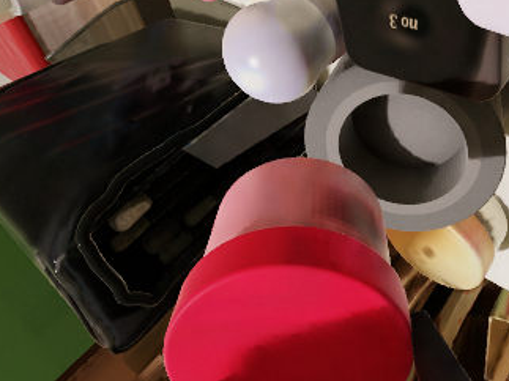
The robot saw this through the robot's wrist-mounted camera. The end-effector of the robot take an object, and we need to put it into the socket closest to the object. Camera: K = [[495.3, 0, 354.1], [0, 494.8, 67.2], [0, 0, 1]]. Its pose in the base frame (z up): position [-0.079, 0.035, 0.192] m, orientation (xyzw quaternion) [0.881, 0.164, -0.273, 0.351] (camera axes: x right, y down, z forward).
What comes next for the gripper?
Swing the object's rear end 14° to the left and 5° away from the viewer, pivoting on its leading end. Move the object 24.6 mm to the right and 4.5 mm away from the viewer. Then slide it straight in.

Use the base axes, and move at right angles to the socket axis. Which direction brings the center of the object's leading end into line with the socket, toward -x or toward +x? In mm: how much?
23.2 mm +x

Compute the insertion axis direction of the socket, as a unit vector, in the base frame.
[-0.35, -0.34, -0.87]

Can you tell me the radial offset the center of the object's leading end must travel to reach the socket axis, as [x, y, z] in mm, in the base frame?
[23.2, -6.0, -7.0]

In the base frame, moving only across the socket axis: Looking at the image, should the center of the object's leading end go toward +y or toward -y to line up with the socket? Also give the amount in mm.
6.0 mm -y
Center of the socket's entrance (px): (401, 151)
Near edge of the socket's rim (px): (421, 97)
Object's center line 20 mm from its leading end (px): (297, 276)
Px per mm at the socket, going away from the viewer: 2.1
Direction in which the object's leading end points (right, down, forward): [-0.05, -0.39, 0.92]
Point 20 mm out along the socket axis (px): (394, 181)
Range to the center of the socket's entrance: 20.7 cm
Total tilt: 15°
